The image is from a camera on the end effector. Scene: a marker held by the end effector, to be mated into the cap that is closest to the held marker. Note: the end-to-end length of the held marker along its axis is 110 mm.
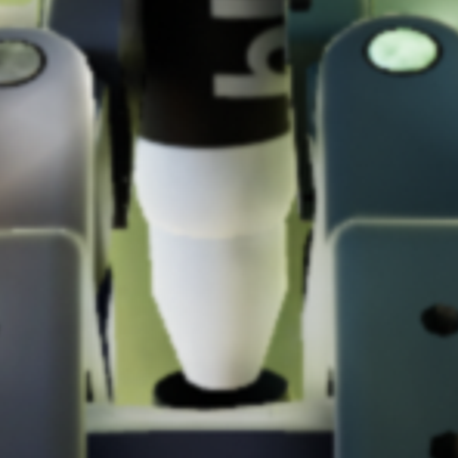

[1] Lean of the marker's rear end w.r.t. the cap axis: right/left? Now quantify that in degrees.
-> Right, 1 degree
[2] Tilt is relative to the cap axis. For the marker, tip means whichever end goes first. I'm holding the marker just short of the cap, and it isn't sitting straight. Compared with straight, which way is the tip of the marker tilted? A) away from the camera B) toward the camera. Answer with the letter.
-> A
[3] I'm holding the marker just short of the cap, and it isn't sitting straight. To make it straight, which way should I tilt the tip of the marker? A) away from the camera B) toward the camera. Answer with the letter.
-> B
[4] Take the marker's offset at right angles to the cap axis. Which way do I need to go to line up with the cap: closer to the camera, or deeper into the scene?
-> Closer to the camera.
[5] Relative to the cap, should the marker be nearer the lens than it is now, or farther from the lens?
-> Nearer
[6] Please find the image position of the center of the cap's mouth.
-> (220, 390)
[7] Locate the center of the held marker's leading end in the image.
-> (222, 373)
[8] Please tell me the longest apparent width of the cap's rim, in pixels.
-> 134 px
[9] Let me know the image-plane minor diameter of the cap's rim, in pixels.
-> 49 px
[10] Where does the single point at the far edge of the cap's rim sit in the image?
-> (219, 366)
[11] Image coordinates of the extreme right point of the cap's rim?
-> (288, 387)
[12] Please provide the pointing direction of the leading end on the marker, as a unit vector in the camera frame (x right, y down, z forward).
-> [0.06, 0.95, 0.30]
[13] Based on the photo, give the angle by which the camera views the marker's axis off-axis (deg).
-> 65 degrees
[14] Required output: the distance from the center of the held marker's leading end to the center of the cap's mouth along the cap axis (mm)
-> 1 mm
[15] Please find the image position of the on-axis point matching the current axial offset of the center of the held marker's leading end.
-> (219, 378)
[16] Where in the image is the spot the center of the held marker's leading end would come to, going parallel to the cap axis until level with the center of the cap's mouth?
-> (222, 384)
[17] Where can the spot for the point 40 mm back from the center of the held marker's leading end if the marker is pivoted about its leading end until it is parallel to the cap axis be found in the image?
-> (203, 11)
